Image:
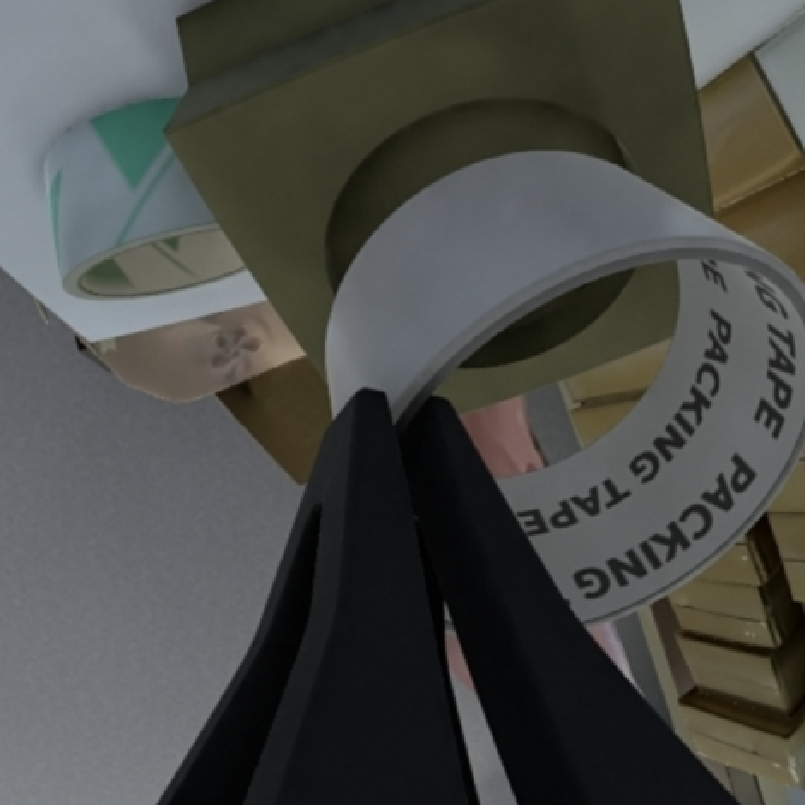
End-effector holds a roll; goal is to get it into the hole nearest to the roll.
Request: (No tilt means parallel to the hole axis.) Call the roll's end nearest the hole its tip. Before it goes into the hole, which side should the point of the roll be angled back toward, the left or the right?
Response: It should be angled back toward the right.
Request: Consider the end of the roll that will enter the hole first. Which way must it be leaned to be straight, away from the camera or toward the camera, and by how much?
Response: Toward the camera, 11°
